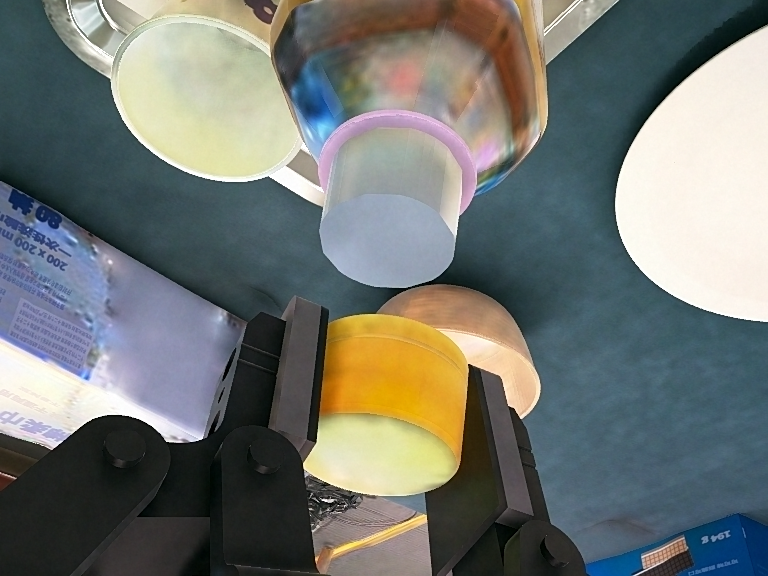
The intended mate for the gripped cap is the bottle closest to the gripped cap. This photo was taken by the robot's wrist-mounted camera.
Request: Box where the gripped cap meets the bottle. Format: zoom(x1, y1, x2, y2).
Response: zoom(230, 60, 630, 460)
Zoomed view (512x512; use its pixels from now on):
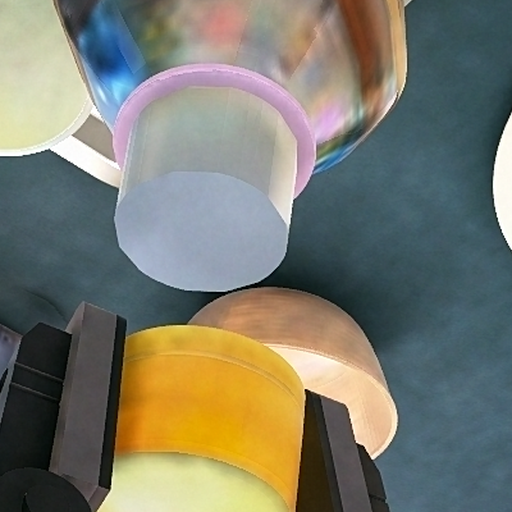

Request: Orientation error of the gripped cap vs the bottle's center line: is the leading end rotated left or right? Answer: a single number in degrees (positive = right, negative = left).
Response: +1

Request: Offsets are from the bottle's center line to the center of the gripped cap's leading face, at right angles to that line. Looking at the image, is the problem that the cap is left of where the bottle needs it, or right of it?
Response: It's right of it.

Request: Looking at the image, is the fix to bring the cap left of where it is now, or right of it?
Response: The fix is to bring it left.

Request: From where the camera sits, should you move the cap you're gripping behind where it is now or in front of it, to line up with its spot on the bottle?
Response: In front

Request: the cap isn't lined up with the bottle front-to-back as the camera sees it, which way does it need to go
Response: forward, toward the camera

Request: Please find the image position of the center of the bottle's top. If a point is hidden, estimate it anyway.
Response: [200, 235]

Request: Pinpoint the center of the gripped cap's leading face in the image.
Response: [200, 389]

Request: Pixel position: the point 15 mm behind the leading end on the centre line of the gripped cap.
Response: [187, 475]

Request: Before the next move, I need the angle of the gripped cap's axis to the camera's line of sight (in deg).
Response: 56

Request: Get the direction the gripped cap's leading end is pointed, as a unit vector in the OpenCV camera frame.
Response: [0.13, -0.76, 0.64]

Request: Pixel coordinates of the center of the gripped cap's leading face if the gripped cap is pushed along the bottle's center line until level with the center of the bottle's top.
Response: [212, 299]

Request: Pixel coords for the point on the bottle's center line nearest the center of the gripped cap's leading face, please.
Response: [187, 327]

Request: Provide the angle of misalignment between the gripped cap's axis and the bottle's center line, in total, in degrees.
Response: 1

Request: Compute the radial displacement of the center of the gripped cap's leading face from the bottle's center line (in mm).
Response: 15.3
